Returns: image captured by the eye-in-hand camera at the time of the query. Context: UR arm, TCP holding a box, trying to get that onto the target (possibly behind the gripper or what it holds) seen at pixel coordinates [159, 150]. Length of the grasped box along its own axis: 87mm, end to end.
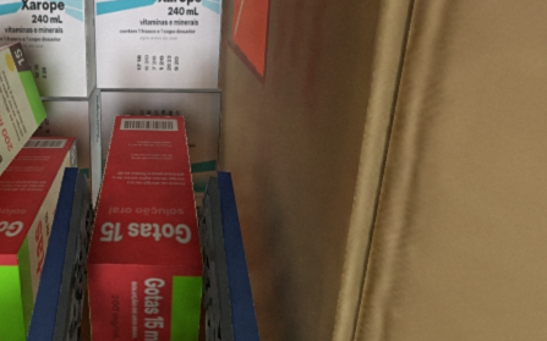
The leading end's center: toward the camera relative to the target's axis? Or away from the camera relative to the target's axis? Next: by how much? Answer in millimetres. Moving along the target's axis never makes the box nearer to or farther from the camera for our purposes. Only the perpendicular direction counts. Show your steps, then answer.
Leading end at (149, 149), target at (159, 150)
Gap along the axis ≈ 5.1 mm
Pushed straight on, it lands at (149, 145)
Its miss has a component of 5.3 px toward the camera
Scale that way ≈ 1.79 px/mm
Offset = 5.3 / 1.79 = 3.0 mm
=> Toward, 3.0 mm

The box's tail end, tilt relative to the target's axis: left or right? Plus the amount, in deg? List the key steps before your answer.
Leading end at (149, 149)
50 mm back along its center line: (147, 222)
If it were straight, that would be at (147, 205)
The difference has a component of 0.7 px left
At about 2.61 px/mm, that's 0.7 / 2.61 = 0.3 mm
Its tail end leans asin(0.3 / 50) = 0° that way
=> 0 degrees

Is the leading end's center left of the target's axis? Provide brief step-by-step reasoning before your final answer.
Leading end at (149, 149), target at (159, 150)
Gap along the axis ≈ 5.1 mm
Pushed straight on, it lands at (149, 145)
Its miss has a component of 10.5 px left
Scale that way ≈ 1.93 px/mm
Offset = 10.5 / 1.93 = 5.4 mm
=> Yes

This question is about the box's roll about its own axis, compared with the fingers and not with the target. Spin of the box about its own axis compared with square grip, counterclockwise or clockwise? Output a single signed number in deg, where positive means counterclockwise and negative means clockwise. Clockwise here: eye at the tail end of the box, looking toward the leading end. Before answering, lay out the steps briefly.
Across its leading end, its midline runs from (116, 149) to (182, 150)
Square in the fingers, that would run from (116, 148) to (182, 150)
So it's rolled about 1° counterclockwise
=> 1

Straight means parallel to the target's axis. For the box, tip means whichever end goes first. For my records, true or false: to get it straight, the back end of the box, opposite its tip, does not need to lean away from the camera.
True

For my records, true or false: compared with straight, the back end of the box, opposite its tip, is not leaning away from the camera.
False

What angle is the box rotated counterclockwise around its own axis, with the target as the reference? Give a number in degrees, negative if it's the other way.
0

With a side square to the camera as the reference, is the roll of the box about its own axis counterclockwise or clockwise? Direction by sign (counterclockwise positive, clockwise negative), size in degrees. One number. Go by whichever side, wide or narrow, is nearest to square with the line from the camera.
1
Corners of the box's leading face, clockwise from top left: (115, 114), (183, 115), (180, 182), (117, 181)
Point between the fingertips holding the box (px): (146, 191)
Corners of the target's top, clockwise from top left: (98, 90), (222, 91), (216, 207), (101, 206)
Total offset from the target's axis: 6.2 mm
